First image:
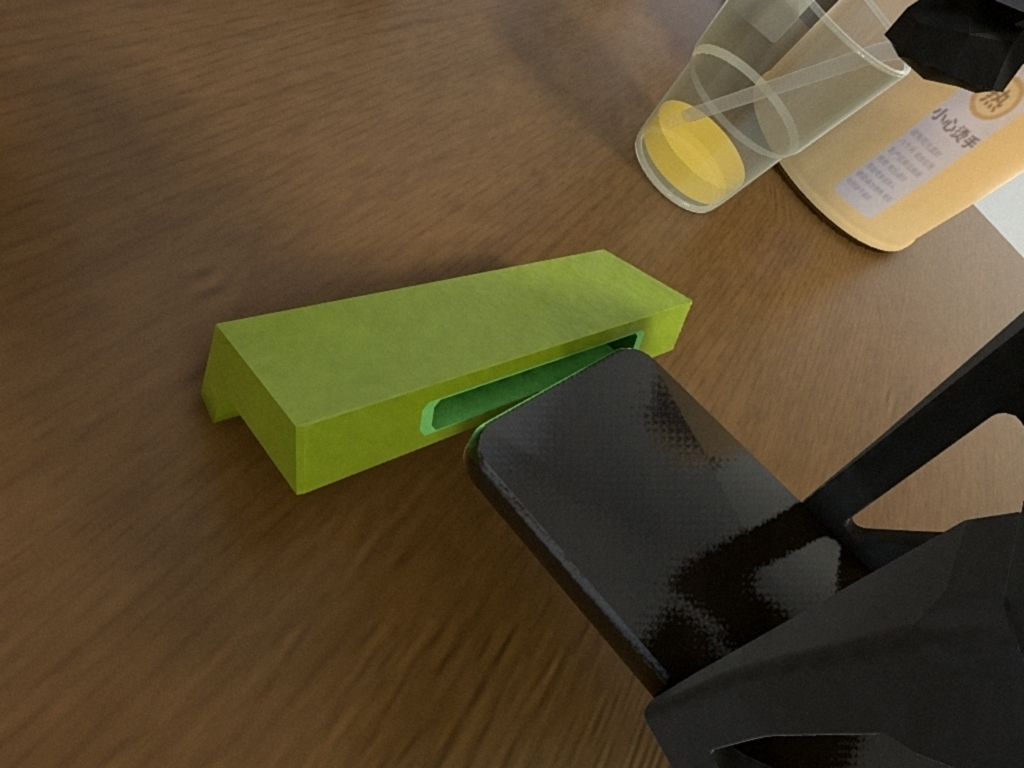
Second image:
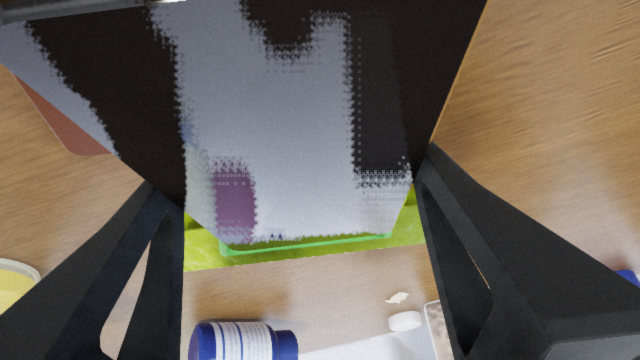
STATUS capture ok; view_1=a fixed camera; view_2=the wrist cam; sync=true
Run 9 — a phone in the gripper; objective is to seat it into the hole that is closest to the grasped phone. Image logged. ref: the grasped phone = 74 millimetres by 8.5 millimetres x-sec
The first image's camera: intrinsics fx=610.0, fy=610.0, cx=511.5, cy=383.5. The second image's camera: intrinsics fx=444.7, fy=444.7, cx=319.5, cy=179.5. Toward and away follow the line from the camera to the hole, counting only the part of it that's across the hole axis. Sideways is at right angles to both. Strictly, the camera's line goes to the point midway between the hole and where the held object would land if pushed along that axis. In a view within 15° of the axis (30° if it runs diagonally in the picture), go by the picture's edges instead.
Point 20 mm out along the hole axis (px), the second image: [310, 238]
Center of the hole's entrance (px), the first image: [547, 375]
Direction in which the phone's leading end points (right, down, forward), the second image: [0.06, 0.34, 0.94]
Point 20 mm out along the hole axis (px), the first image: [602, 418]
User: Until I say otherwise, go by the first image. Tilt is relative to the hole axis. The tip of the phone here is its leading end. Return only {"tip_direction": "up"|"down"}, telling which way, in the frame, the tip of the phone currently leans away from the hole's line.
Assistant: {"tip_direction": "up"}
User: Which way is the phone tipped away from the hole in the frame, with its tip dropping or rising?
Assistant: rising
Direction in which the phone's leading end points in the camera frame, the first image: [-0.65, -0.71, 0.28]
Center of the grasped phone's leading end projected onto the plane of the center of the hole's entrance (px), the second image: [311, 234]
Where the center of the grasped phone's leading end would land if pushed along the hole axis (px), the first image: [542, 380]
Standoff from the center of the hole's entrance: 4.3 mm
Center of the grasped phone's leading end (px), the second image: [312, 234]
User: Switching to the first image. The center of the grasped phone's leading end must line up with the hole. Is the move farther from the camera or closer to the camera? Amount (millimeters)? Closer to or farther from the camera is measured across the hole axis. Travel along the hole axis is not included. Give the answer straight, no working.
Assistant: Farther, 1.0 mm
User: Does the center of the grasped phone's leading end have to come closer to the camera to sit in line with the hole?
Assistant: No
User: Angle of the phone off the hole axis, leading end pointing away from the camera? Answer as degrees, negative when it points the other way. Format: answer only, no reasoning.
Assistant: -16
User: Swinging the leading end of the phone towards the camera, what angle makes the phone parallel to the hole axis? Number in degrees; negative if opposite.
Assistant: -16
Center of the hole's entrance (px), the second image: [307, 236]
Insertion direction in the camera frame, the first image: [-0.64, -0.54, 0.54]
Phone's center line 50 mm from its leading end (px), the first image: [693, 537]
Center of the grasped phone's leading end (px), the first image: [553, 388]
